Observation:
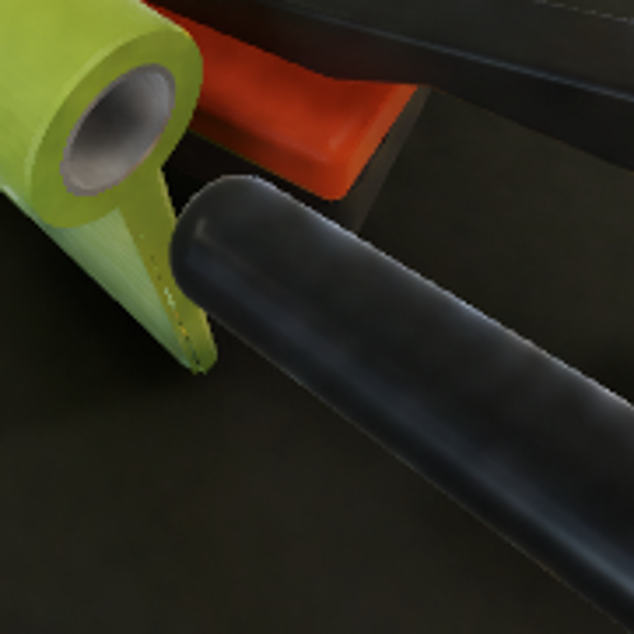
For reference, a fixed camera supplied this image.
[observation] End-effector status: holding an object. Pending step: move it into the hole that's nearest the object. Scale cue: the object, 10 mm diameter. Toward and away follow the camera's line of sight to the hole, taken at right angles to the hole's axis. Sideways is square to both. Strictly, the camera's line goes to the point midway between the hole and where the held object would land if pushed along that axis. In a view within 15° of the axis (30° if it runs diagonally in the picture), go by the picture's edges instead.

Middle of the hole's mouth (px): [120, 131]
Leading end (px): [196, 219]
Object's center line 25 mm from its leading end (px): [577, 478]
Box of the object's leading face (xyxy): [154, 163, 236, 273]
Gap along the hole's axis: 8.3 mm
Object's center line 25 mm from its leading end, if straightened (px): [555, 511]
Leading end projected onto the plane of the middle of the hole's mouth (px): [114, 152]
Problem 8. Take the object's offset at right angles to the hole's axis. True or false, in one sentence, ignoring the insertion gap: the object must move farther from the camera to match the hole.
False, it must not move farther from the camera.
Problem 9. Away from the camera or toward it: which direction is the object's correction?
Toward the camera.
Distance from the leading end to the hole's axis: 2.1 mm
